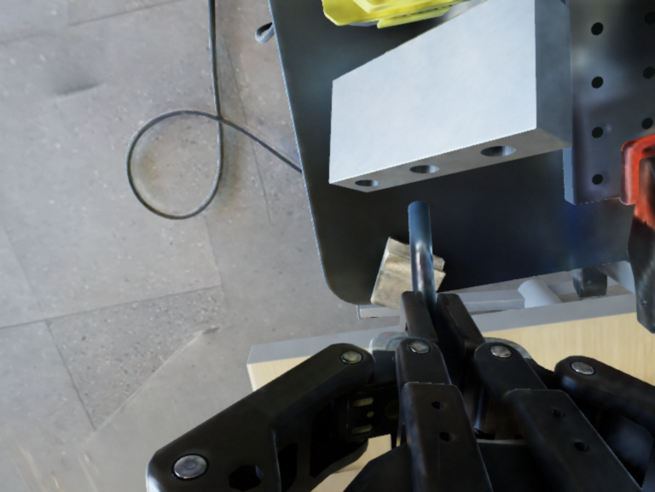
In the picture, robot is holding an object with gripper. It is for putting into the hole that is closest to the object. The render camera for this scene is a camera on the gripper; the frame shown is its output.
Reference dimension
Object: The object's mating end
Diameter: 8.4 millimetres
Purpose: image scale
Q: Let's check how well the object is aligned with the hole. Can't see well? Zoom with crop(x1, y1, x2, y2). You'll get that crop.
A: crop(330, 150, 470, 290)
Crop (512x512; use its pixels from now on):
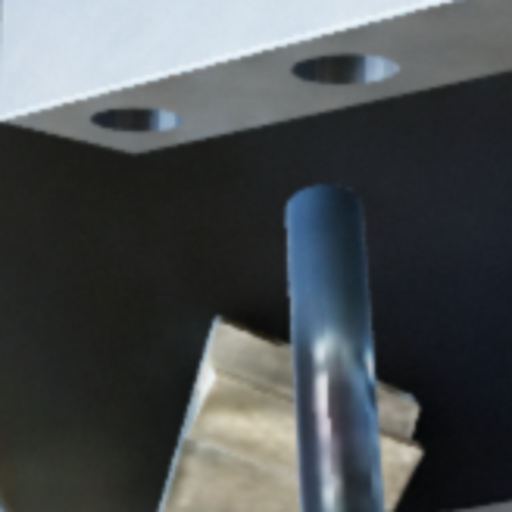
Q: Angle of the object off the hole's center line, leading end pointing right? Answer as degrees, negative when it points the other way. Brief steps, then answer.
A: Leading end at (323, 205)
30 mm back along its center line: (338, 440)
If it were straight, that would be at (320, 474)
The difference has a component of 17.5 px right
At about 9.6 px/mm, that's 17.5 / 9.6 = 1.8 mm
Its rear end leans asin(1.8 / 30) = 3° that way, so its leading end points left
Final answer: -3
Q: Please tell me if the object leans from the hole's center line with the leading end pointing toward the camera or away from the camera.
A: Away
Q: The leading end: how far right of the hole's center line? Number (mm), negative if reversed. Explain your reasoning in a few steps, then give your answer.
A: Leading end at (323, 205), hole at (344, 69)
Gap along the axis ≈ 16.0 mm
Pushed straight in, it lands at (326, 65)
Its miss has a component of 18.8 px left
Scale that way ≈ 9.02 px/mm
Offset = 18.8 / 9.02 = 2.1 mm
Final answer: -2.1
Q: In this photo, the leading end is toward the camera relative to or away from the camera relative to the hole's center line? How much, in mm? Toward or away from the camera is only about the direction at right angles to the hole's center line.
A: Toward, 1.7 mm
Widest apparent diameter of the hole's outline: 108 px
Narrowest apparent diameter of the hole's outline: 30 px
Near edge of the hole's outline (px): (345, 54)
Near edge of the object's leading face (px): (323, 182)
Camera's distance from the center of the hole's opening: 20.7 cm
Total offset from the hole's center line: 2.7 mm
